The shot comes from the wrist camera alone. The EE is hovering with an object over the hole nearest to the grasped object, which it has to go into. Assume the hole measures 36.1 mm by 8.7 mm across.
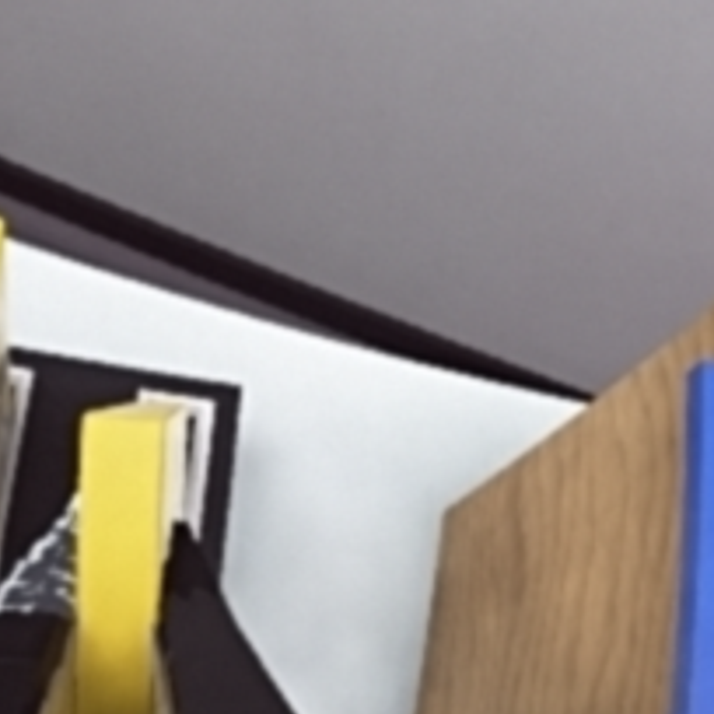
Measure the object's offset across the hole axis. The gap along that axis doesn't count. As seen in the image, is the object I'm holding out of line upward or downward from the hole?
downward
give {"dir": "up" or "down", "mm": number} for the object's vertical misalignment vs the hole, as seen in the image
{"dir": "down", "mm": 4}
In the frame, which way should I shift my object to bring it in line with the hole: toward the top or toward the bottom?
top
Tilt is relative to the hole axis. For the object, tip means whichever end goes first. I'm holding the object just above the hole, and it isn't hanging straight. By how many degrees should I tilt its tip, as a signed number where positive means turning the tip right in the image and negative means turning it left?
-8°
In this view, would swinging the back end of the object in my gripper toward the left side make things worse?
Yes
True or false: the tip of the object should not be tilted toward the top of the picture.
True
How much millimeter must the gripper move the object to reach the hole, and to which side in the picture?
2 mm to the right
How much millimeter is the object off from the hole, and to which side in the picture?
2 mm to the left
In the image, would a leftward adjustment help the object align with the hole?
No
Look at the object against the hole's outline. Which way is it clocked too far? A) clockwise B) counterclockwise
B
